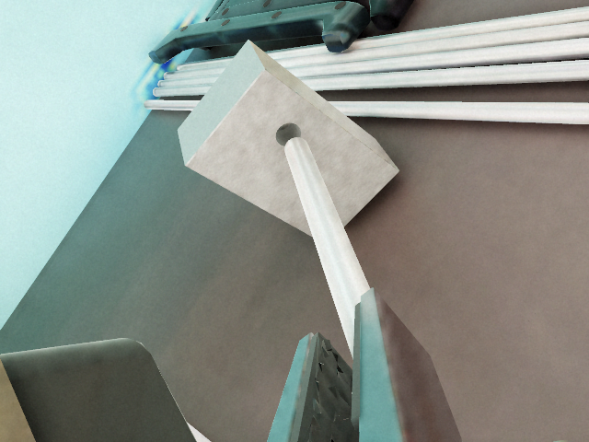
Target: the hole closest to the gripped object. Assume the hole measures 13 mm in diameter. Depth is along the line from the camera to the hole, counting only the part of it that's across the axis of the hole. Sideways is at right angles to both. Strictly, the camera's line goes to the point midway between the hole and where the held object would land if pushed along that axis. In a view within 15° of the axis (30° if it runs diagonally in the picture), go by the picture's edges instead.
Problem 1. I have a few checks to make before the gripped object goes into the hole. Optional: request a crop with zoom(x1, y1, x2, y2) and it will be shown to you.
zoom(240, 100, 350, 210)
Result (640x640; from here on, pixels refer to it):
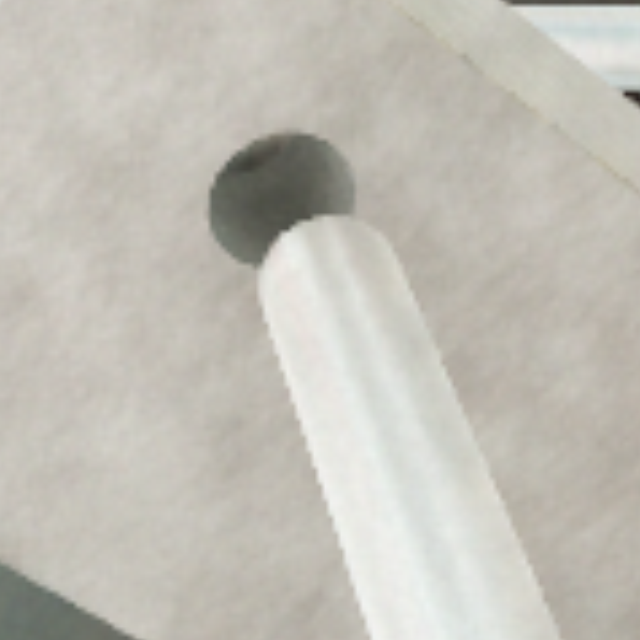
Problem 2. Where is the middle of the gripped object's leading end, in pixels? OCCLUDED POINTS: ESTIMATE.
(328,281)
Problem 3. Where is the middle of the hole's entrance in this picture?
(282,201)
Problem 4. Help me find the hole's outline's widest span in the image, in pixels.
153 px
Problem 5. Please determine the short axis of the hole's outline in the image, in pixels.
129 px
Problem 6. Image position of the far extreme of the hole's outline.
(312,258)
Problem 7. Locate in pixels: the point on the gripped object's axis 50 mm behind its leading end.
(438,570)
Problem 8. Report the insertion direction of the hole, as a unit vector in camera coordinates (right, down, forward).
[-0.26, -0.60, 0.75]
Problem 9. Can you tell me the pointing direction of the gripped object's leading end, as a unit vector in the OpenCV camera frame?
[-0.15, -0.51, 0.85]
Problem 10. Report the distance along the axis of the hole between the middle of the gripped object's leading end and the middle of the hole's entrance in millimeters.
16.0 mm
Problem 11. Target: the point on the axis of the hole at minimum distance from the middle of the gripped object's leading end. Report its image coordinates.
(332,296)
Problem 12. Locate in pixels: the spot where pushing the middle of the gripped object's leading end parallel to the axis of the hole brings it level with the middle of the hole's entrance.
(278,186)
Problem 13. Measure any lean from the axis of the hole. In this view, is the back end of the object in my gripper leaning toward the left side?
Yes
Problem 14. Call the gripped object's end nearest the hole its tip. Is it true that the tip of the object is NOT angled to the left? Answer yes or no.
yes
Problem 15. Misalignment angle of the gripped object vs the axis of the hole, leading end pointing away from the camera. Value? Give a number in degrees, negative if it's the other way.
+10
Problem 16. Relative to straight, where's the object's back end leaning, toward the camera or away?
It's leaning toward the camera.
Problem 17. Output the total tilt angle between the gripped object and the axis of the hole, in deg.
10°
